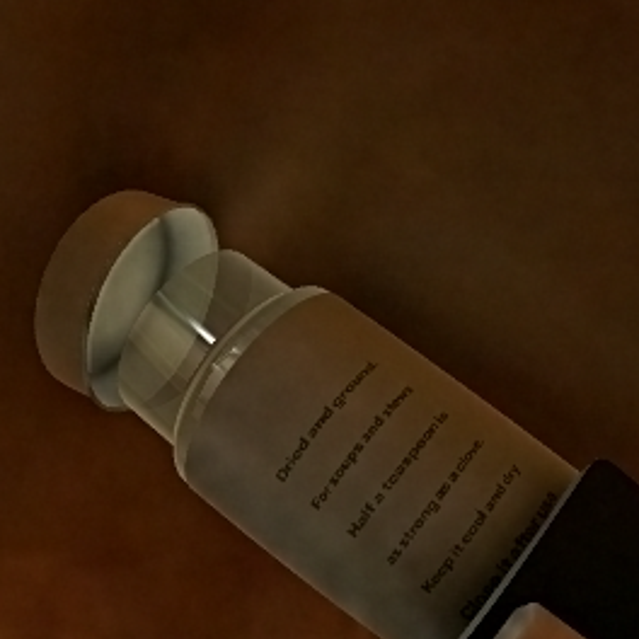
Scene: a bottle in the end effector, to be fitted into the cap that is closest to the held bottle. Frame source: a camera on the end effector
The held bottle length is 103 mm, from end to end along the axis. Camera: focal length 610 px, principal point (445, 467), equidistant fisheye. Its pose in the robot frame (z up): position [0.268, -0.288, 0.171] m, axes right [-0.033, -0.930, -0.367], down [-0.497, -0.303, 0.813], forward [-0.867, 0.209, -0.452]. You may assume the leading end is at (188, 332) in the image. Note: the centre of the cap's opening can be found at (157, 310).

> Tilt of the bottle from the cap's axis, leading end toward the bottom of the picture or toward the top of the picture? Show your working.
Leading end at (188, 332)
50 mm back along its center line: (396, 492)
If it were straight, that would be at (427, 440)
The difference has a component of 59.8 px toward the bottom of the picture
At about 5.74 px/mm, that's 59.8 / 5.74 = 10.4 mm
Its rear end leans asin(10.4 / 50) = 12° that way, so its leading end points toward the top of the picture
=> up

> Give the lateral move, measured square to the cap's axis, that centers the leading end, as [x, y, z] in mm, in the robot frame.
[6.3, -1.6, 1.9]

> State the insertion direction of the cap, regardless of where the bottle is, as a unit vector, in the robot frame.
[0.24, 0.97, 0.00]

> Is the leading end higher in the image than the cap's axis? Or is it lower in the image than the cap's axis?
lower

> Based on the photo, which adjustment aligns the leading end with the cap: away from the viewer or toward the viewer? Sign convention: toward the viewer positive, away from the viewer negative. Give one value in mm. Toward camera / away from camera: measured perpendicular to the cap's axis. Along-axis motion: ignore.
+6.7

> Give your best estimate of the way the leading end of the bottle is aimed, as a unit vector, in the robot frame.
[0.30, 0.93, -0.20]
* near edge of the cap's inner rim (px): (101, 284)
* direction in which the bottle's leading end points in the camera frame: [-0.80, -0.60, 0.03]
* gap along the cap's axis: 4.7 mm
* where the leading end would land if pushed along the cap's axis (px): (169, 324)
